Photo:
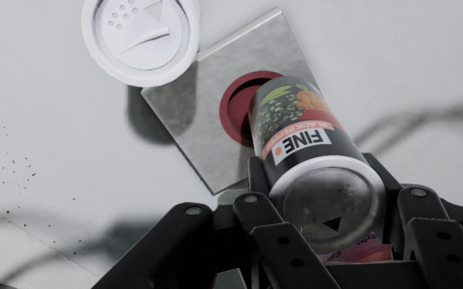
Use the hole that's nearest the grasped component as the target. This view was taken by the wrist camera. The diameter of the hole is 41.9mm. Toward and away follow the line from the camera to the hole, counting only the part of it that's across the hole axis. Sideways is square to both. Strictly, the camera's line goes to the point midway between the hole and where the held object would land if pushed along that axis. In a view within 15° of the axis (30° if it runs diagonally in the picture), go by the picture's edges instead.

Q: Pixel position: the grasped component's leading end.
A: [285, 111]
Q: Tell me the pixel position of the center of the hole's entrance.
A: [261, 111]
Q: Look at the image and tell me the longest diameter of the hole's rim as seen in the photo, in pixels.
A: 70 px
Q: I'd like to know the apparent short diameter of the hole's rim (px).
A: 63 px
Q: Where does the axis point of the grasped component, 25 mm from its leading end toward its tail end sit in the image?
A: [293, 131]
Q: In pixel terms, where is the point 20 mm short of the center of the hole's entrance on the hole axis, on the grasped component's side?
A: [265, 125]
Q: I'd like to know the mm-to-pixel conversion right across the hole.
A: 1.7
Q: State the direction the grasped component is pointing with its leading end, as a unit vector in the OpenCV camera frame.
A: [-0.04, -0.47, 0.88]
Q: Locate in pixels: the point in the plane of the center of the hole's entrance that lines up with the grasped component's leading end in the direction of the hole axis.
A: [280, 98]
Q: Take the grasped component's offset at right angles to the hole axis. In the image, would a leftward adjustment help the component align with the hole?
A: Yes
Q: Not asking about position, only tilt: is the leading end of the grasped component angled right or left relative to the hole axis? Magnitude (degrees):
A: 0 deg
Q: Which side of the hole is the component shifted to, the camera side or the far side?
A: The camera side, 4 mm.
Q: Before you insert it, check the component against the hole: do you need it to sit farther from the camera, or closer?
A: Farther
